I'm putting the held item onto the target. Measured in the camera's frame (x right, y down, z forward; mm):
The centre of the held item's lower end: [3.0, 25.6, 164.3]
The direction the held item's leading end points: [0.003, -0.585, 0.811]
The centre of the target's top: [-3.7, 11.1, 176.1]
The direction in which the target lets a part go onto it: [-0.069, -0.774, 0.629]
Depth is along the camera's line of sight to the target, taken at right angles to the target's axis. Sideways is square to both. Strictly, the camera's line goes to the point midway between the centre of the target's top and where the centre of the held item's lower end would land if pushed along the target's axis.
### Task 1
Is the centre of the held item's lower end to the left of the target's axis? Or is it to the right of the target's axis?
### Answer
Right
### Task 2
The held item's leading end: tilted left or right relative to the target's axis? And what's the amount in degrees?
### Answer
Right, 3.3°
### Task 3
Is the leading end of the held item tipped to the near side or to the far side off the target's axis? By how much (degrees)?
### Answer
Far side, 15.3°
